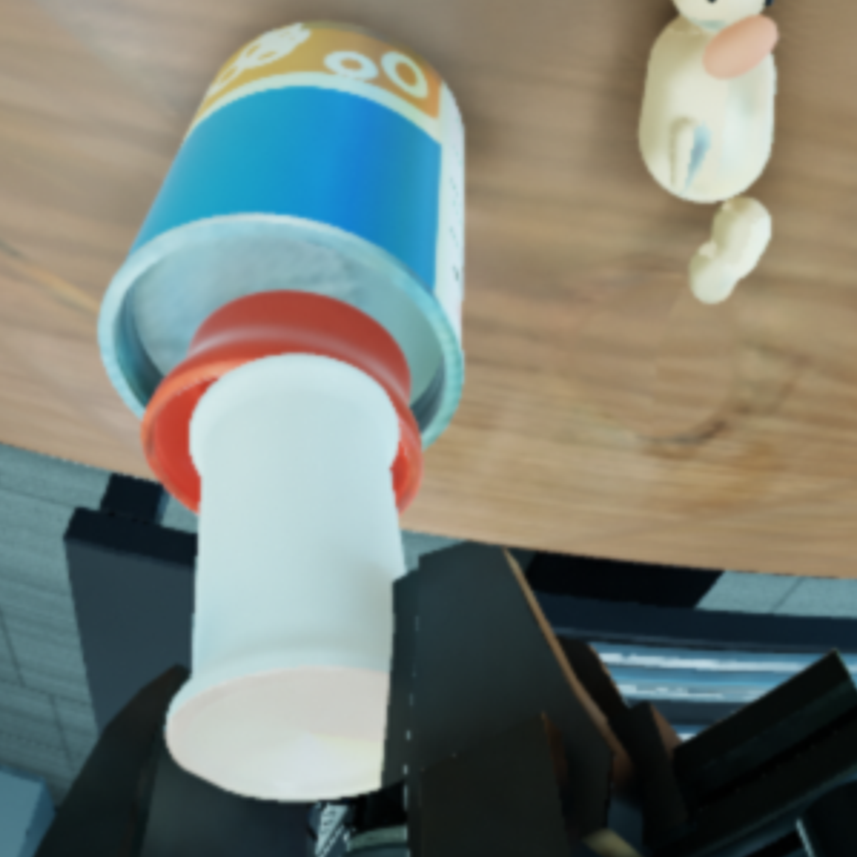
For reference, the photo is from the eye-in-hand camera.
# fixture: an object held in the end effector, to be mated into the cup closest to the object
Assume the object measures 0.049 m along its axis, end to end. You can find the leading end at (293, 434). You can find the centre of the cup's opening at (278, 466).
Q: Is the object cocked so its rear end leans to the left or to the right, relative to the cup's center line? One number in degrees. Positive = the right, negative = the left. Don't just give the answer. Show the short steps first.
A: Leading end at (293, 434)
30 mm back along its center line: (302, 603)
If it were straight, that would be at (254, 619)
The difference has a component of 42.6 px to the right
At about 8.5 px/mm, that's 42.6 / 8.5 = 5.0 mm
Its rear end leans asin(5.0 / 30) = 10° that way, so its leading end points to the left
=> 10
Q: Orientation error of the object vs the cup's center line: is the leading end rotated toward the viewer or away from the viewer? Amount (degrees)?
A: 9 degrees away
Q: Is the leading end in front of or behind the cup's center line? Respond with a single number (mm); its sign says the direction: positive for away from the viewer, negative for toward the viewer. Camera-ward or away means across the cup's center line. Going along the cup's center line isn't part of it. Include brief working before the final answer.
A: Leading end at (293, 434), cup at (278, 466)
Gap along the axis ≈ 10.2 mm
Pushed straight in, it lands at (304, 382)
Its miss has a component of 87.4 px toward the viewer
Scale that way ≈ 4.08 px/mm
Offset = 87.4 / 4.08 = 21.4 mm
=> -21.4
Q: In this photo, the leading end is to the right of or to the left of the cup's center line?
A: Right
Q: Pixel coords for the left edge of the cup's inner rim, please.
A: (152, 438)
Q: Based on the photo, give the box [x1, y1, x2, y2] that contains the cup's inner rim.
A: [153, 376, 408, 539]
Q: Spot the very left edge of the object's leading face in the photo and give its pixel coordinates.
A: (190, 423)
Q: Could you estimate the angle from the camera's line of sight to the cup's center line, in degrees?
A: 52
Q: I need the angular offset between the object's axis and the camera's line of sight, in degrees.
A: 42
